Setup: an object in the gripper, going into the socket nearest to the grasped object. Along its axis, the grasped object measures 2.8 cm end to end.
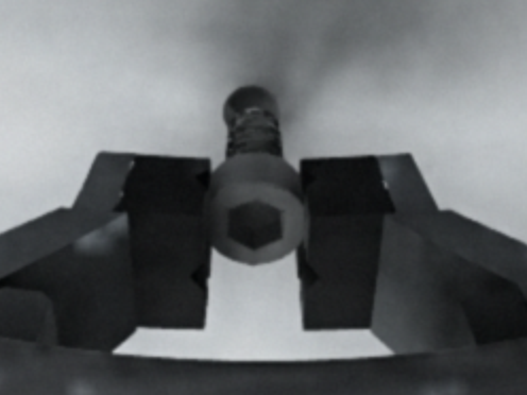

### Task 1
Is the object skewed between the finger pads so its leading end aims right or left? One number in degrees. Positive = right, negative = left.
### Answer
0
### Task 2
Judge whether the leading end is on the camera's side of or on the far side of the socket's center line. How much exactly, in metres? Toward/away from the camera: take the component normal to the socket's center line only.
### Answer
Far side, 0.0023 m
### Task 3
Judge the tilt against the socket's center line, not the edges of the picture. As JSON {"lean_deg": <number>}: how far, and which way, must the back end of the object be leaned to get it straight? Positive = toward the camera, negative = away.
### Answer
{"lean_deg": 9}
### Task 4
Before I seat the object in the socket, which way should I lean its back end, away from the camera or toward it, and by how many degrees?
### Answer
Toward the camera, by 9 degrees.
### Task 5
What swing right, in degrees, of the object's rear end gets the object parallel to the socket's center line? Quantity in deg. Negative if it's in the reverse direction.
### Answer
+1
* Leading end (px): [254, 129]
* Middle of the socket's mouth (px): [251, 112]
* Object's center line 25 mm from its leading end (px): [255, 211]
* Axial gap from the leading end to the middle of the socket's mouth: 0.0024 m
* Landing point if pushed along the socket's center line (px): [253, 125]
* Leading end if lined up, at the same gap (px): [251, 116]
